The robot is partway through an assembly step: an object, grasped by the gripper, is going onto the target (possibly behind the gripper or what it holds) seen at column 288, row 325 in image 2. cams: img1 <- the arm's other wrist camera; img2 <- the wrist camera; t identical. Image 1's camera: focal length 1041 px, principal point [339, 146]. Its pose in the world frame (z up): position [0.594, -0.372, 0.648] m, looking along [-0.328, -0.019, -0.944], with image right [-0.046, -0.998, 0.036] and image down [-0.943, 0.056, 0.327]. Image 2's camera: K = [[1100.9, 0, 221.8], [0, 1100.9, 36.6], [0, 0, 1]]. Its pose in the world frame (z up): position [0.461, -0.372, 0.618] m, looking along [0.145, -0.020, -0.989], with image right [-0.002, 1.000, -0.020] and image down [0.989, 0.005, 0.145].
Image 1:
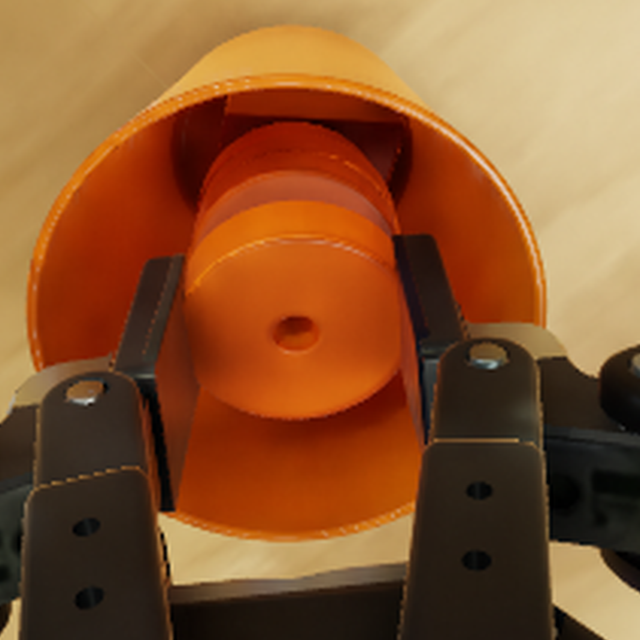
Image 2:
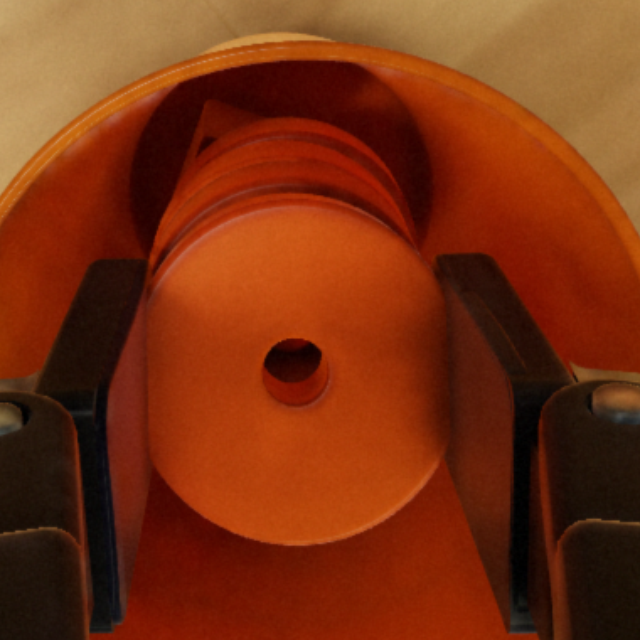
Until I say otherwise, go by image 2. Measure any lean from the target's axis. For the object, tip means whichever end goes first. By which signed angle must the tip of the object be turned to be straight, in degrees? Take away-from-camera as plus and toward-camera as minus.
-12°
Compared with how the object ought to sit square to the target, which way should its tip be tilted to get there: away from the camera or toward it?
Toward it
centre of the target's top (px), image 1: [296, 272]
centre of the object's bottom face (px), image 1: [295, 292]
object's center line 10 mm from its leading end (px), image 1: [297, 334]
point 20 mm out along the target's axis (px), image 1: [295, 331]
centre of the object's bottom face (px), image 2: [291, 351]
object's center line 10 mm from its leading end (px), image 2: [293, 371]
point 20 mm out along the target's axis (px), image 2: [295, 401]
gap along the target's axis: 7.4 mm
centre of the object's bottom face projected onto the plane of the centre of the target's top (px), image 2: [289, 325]
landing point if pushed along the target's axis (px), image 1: [295, 272]
